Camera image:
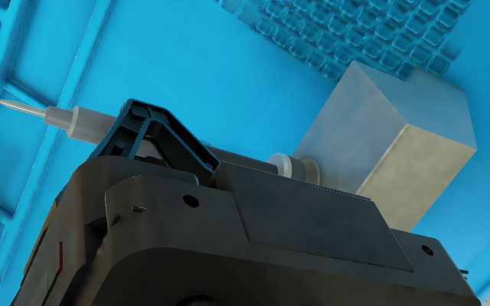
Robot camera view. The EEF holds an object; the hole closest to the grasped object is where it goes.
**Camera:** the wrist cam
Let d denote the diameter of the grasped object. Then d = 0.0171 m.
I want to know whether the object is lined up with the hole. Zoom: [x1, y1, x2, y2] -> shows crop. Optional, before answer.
[240, 130, 340, 230]
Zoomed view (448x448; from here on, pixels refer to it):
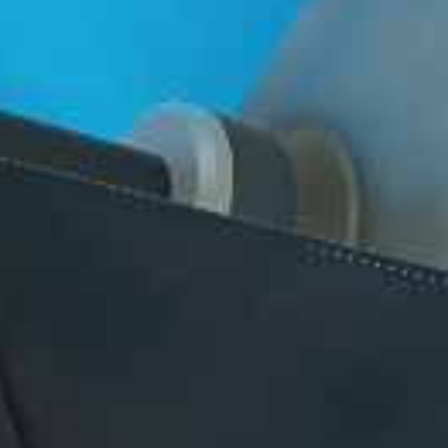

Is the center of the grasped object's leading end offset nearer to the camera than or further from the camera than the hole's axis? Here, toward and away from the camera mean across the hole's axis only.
Further

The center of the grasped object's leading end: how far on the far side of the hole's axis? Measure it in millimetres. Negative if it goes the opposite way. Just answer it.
3.4

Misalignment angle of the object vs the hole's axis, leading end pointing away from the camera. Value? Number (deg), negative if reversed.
-1

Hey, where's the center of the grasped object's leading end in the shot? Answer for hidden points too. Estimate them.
(238, 233)

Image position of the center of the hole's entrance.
(274, 248)

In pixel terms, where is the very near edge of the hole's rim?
(341, 266)

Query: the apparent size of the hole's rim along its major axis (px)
239 px

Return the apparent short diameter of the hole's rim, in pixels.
132 px

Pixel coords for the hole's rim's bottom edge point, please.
(243, 364)

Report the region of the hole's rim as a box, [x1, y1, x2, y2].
[206, 131, 348, 365]

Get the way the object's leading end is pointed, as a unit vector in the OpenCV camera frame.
[0.86, 0.25, 0.45]

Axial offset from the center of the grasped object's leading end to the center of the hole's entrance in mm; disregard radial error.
1.4 mm

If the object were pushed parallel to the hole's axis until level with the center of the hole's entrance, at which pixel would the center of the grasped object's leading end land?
(252, 237)
